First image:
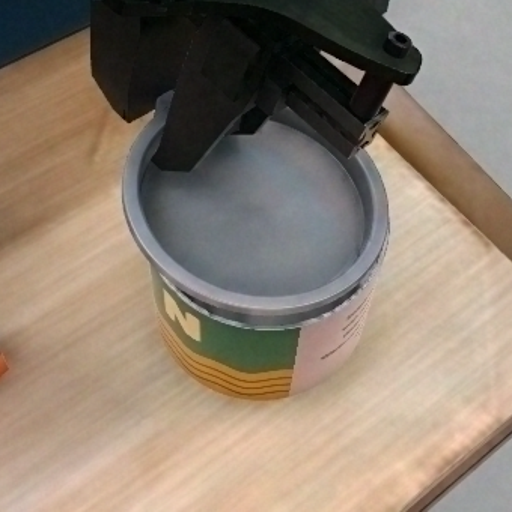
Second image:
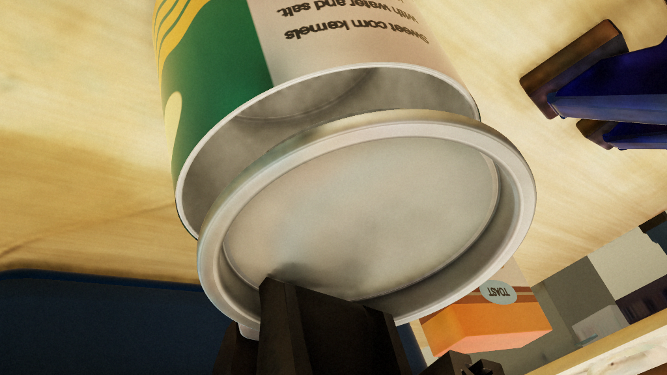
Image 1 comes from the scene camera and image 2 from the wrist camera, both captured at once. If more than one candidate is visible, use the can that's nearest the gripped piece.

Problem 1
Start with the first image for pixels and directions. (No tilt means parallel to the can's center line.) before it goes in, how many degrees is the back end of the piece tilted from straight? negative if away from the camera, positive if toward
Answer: -4°
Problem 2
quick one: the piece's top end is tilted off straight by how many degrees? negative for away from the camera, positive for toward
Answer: -4°
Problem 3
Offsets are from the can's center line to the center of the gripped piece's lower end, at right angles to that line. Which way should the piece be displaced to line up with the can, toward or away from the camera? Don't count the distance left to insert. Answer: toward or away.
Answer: away
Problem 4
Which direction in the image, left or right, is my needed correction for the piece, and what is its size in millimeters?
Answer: Right, 4.0 mm
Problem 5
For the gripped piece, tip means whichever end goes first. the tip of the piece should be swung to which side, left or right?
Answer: right
